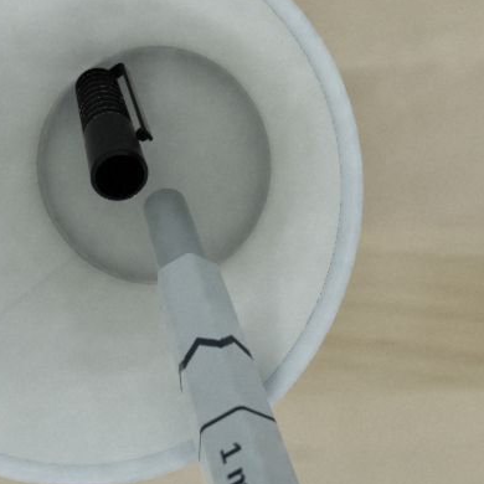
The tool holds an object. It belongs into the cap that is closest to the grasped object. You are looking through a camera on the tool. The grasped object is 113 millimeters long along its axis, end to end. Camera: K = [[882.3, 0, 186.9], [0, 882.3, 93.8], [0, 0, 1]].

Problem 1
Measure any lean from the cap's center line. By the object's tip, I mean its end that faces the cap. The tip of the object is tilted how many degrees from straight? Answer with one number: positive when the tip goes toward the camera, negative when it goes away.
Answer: -4.3°
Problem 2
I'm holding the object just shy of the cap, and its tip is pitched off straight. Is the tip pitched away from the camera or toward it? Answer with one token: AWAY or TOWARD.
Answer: AWAY
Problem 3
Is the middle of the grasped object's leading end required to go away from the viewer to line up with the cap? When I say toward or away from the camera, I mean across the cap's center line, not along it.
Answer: no
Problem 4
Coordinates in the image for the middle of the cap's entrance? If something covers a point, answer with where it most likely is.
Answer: (119, 176)
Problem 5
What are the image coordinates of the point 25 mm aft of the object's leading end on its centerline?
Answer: (186, 276)
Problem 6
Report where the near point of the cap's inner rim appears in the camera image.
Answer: (113, 155)
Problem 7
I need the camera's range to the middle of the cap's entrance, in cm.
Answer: 18.7 cm
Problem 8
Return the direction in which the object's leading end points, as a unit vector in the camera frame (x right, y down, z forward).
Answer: [-0.17, -0.35, 0.92]
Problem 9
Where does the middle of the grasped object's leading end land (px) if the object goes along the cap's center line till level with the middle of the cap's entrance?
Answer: (154, 174)
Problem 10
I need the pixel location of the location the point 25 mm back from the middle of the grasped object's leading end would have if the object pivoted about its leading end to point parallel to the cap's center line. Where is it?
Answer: (190, 285)
